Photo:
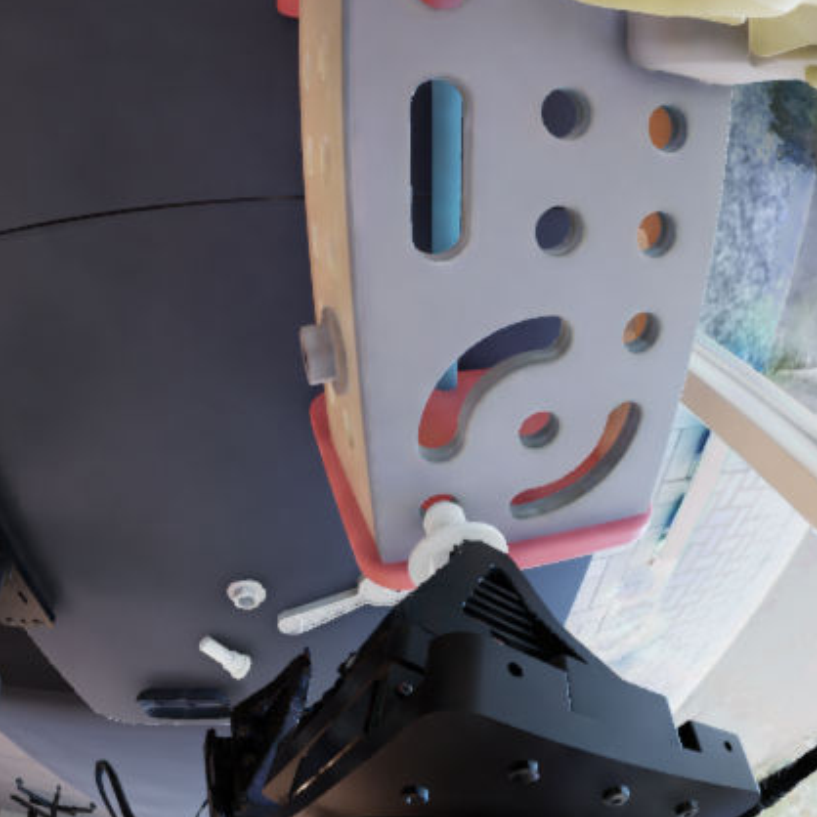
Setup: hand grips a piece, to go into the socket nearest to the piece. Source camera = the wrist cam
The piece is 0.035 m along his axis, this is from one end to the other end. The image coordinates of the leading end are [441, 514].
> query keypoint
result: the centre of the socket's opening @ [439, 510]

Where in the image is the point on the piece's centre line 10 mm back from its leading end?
[448, 532]
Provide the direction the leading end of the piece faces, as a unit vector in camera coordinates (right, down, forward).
[-0.24, -0.51, 0.83]
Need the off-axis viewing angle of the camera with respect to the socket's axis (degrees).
45°
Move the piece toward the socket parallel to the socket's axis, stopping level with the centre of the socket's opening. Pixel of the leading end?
[441, 513]
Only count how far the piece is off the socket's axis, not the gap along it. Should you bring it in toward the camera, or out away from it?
In toward the camera
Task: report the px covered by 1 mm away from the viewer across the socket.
1.9
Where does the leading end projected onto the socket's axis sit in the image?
[439, 511]
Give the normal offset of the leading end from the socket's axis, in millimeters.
2 mm
